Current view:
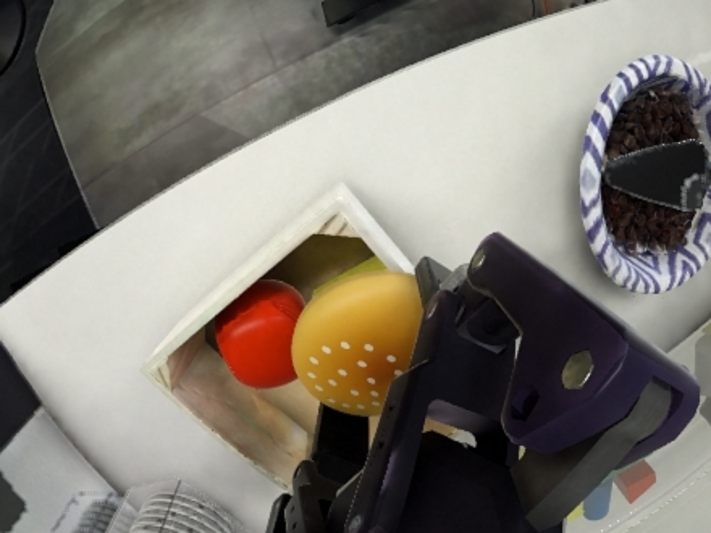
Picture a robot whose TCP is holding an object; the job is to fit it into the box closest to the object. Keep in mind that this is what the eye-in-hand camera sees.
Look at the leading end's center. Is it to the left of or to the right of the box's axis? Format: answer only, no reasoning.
right
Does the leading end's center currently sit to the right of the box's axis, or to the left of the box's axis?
right
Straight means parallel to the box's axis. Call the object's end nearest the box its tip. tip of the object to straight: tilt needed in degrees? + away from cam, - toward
+8°
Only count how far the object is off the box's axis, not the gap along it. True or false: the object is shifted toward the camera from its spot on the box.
True
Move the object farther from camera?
Yes
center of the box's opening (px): (325, 397)
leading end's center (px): (378, 342)
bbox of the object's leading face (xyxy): [294, 268, 459, 400]
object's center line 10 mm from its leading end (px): (381, 358)
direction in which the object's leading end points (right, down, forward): [-0.11, -0.36, 0.93]
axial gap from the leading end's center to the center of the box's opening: 10.5 mm
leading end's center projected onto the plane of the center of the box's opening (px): (376, 330)
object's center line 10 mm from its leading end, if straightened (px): (380, 355)
